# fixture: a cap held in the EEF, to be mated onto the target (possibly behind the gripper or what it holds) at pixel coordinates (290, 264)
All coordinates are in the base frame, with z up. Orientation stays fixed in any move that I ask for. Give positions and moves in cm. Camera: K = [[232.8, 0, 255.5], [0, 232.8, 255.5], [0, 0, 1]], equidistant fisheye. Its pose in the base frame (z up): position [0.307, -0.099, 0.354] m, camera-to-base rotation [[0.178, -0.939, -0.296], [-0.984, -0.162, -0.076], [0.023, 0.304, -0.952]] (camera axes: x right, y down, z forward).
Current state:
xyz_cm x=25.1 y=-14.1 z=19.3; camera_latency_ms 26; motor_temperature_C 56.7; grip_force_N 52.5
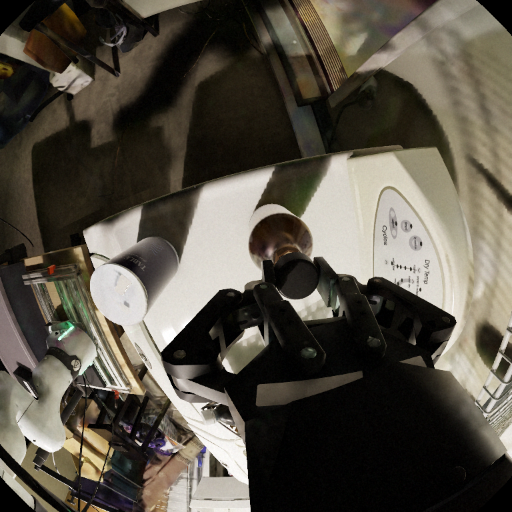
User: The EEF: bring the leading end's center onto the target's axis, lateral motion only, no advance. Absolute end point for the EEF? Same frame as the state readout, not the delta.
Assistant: x=24.9 y=-14.3 z=19.3
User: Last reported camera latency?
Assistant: 26 ms
